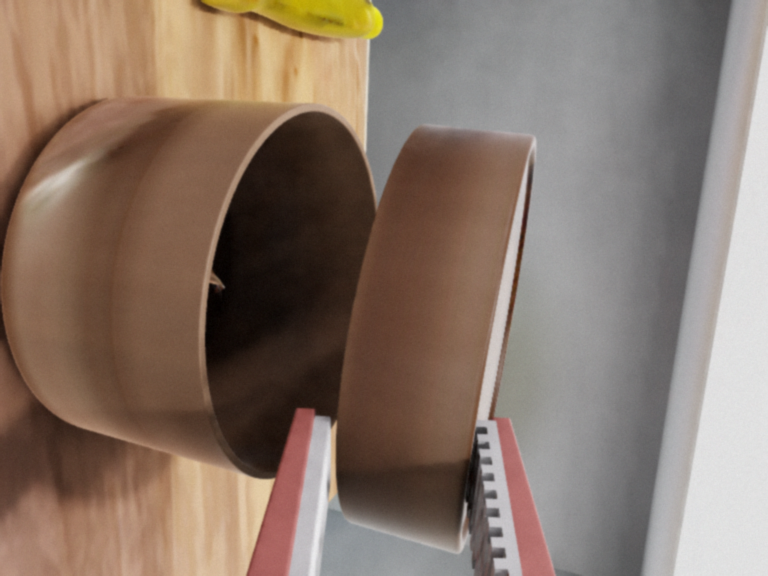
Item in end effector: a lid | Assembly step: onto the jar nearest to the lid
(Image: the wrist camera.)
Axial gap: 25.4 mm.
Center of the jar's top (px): [310, 293]
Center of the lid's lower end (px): [398, 322]
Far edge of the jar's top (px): [375, 305]
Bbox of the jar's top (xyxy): [200, 104, 379, 479]
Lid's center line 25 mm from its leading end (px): [498, 341]
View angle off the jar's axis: 64°
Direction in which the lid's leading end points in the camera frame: [-0.96, -0.17, 0.21]
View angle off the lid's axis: 79°
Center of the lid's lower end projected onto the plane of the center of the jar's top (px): [307, 308]
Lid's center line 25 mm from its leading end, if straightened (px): [497, 338]
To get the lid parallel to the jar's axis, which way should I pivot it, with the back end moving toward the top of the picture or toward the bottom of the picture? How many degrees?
Up, 1°
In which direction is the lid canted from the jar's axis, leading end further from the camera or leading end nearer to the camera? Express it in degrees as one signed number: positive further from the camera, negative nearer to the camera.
-8
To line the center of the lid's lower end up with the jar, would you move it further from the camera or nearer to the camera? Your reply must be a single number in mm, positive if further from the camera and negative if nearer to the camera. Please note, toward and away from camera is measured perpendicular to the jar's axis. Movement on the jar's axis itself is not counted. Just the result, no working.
0.5
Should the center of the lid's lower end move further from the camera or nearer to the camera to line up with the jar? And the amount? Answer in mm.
Further, 0.5 mm
